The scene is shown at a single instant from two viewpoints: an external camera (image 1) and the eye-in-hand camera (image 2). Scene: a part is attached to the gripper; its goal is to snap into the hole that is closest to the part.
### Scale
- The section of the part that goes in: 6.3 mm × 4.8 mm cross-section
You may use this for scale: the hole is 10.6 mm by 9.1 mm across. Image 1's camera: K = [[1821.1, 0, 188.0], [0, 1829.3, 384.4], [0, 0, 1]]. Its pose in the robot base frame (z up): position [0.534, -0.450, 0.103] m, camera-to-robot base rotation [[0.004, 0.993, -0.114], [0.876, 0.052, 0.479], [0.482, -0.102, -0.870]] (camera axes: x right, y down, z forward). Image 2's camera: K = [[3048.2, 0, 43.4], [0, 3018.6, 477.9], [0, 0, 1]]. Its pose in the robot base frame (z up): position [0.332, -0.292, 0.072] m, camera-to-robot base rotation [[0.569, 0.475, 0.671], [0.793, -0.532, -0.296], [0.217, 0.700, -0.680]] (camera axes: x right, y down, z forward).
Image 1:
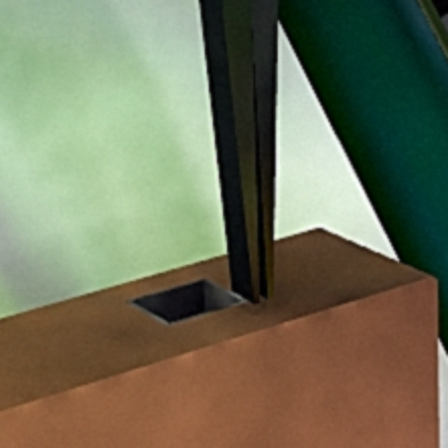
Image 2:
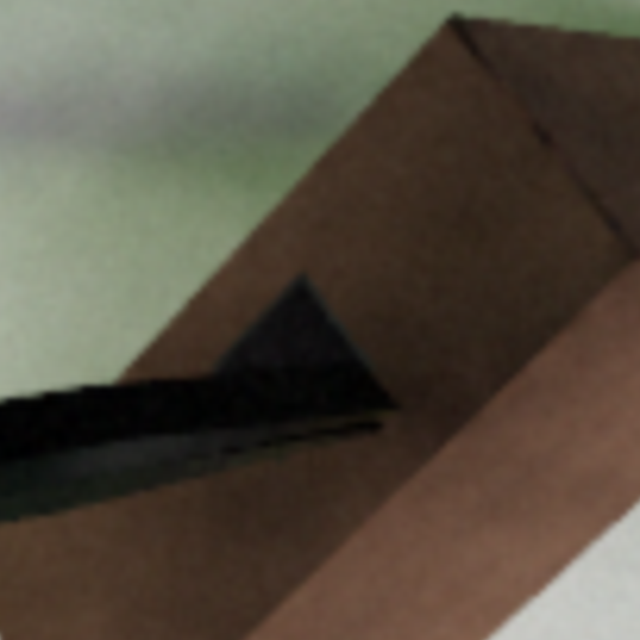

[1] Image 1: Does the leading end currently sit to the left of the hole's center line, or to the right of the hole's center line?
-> Right
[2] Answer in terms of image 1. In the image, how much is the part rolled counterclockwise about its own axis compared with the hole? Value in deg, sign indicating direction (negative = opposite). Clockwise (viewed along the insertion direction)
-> 0.6
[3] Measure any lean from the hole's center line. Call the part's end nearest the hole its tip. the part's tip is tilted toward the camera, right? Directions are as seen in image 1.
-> no
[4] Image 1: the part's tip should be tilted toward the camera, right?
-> yes
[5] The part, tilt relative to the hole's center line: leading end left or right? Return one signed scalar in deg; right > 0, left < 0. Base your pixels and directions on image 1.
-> -0.4
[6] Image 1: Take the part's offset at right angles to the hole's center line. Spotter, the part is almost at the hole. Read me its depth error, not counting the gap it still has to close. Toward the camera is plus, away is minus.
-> +3.5 mm
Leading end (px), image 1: (252, 294)
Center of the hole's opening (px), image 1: (186, 301)
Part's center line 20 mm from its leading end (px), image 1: (245, 138)
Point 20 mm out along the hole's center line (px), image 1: (175, 144)
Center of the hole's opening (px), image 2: (290, 367)
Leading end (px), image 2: (370, 397)
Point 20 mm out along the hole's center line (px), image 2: (133, 373)
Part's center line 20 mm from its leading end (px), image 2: (218, 423)
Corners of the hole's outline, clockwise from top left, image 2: (301, 279), (366, 368), (280, 455), (218, 367)
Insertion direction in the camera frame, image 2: [0.63, -0.05, 0.77]
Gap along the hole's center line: 1.7 mm
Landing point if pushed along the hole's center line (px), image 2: (383, 396)
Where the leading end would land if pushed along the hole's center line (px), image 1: (253, 307)
